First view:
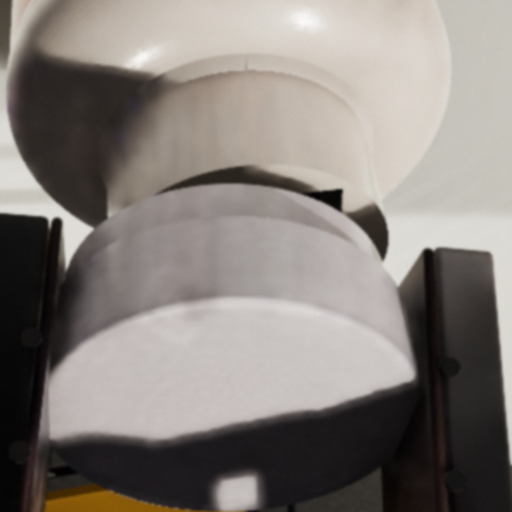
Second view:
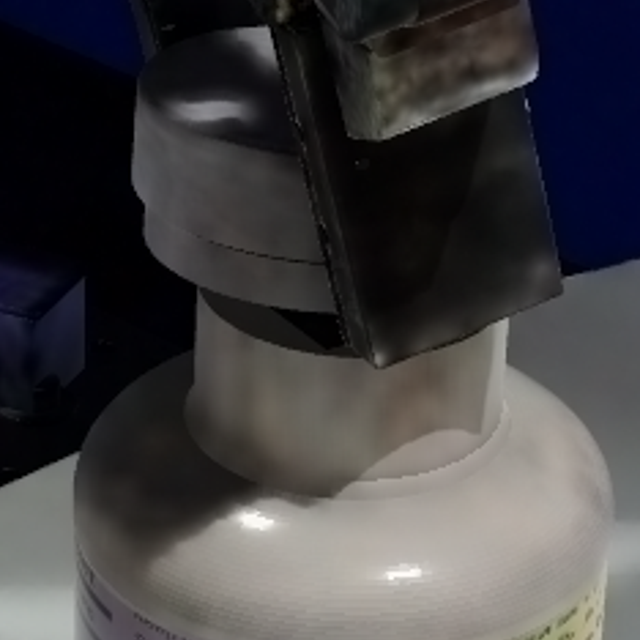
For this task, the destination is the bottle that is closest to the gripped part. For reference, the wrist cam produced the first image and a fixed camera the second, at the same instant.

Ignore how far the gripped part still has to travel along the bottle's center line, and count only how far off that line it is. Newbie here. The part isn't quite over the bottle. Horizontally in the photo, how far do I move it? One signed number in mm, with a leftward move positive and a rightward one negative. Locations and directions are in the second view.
-3 mm
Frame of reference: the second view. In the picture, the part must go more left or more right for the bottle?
More right
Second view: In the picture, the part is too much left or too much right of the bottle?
Too much left
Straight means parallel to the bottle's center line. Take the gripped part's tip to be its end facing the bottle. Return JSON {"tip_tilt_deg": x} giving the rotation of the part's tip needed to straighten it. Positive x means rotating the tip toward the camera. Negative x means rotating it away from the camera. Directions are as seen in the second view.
{"tip_tilt_deg": -4.9}
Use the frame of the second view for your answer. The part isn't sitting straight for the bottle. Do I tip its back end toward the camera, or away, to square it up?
Toward
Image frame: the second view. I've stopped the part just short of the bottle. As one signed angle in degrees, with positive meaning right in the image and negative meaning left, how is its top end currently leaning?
1.9°
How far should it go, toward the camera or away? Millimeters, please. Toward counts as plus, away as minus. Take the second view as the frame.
+2 mm
